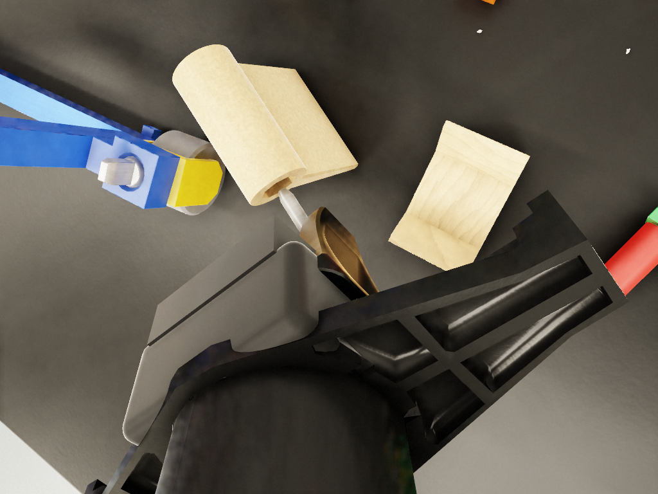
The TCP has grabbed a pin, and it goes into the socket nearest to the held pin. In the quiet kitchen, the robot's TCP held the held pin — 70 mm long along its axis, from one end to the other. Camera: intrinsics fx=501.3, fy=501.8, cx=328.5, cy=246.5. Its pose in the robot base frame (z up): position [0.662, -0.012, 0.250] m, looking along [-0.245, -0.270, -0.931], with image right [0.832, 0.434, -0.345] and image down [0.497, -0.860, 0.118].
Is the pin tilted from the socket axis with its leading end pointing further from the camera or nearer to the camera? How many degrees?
Further, 1 deg
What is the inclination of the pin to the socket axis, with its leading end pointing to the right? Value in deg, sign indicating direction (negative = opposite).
0
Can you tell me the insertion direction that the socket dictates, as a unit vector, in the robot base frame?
[-0.89, 0.46, 0.00]
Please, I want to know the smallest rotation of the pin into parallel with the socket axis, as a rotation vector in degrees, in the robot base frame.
[0, 1, 0]
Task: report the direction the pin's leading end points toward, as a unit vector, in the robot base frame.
[-0.89, 0.46, -0.01]
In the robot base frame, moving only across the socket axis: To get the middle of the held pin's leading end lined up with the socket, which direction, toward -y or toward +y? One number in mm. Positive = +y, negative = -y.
-1.3
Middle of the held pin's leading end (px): [281, 190]
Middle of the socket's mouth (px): [278, 187]
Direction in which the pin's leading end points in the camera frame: [-0.54, -0.84, 0.11]
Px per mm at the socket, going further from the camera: 0.6
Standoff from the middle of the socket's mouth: 2.3 mm
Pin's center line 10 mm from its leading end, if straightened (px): [295, 210]
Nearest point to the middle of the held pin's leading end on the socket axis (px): [281, 191]
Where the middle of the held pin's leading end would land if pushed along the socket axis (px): [278, 185]
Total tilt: 1 deg
